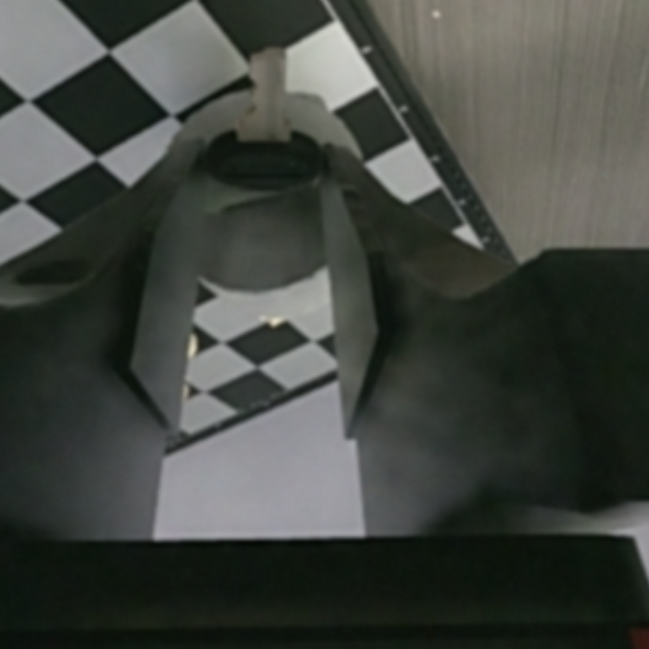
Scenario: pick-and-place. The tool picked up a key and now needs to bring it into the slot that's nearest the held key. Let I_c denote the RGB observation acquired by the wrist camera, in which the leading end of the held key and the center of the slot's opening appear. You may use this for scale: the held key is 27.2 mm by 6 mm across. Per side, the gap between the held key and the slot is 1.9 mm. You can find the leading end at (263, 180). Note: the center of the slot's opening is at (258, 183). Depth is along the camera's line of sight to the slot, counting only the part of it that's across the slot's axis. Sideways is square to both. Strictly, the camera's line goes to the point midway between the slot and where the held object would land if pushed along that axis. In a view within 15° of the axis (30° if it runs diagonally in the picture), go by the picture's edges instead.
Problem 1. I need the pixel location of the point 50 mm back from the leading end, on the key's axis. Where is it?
(264, 90)
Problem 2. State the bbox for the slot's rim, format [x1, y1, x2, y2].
[198, 155, 318, 212]
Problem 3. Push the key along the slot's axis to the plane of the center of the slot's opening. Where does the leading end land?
(264, 182)
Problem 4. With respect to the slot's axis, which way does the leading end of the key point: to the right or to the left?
left
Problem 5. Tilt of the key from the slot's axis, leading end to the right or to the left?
left
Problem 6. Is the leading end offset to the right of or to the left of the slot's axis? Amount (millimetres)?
right, 2 mm
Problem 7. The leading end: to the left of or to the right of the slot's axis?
right
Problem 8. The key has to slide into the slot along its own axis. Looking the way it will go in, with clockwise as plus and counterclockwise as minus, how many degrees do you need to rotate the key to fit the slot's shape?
-11.5°
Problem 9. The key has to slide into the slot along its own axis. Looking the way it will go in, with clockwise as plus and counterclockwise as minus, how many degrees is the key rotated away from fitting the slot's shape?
+11.5°
